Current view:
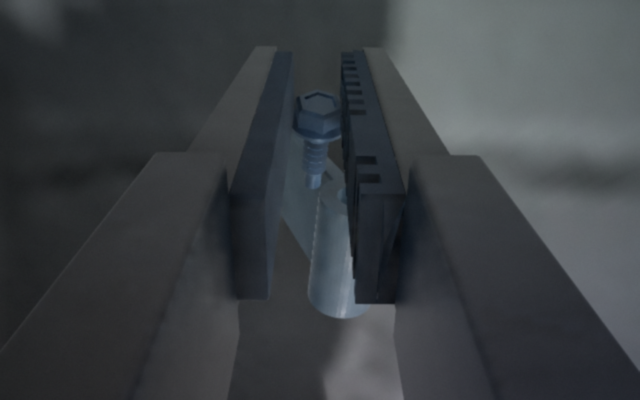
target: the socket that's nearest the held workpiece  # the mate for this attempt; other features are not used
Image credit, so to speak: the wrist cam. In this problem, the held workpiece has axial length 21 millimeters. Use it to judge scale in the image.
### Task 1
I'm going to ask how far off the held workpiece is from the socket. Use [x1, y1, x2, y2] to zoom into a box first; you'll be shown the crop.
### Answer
[200, 40, 410, 250]
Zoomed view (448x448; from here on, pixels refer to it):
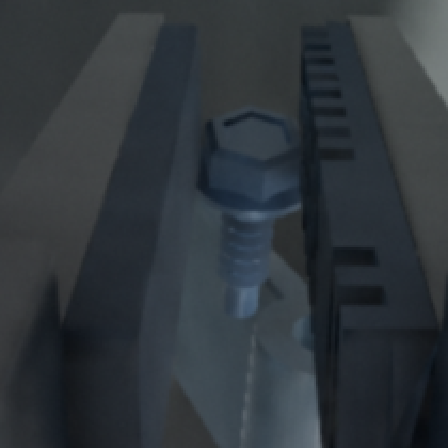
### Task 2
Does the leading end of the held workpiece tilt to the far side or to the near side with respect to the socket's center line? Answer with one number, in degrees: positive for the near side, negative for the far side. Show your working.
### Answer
If it were straight, the held workpiece would be seen about 57° from end-on
It's seen about 47° from end-on
Its tail end leans 57 - 47 = 10° to the near side, so its leading end points to the far side
Answer: -10
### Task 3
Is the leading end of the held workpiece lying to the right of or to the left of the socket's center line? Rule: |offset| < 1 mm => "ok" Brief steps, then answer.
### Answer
Leading end at [238, 317], socket at [331, 334]
Gap along the axis ≈ 2.4 mm
Pushed straight in, it lands at [236, 338]
Its miss has a component of 94.5 px left
Scale that way ≈ 10.42 px/mm
Offset = 94.5 / 10.42 = 9.1 mm
Answer: Left
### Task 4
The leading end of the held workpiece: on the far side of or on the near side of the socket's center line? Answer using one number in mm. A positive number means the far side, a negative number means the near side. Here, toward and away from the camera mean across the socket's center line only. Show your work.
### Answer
Leading end at [238, 317], socket at [331, 334]
Gap along the axis ≈ 2.4 mm
Pushed straight in, it lands at [236, 338]
Its miss has a component of 16.7 px to the near side
Scale that way ≈ 5.73 px/mm
Offset = 16.7 / 5.73 = 2.9 mm
Answer: -2.9
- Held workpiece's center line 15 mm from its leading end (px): [250, 189]
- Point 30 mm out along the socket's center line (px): [380, 32]
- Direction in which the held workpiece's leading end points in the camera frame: [-0.08, 0.71, 0.70]
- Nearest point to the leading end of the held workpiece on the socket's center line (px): [335, 313]
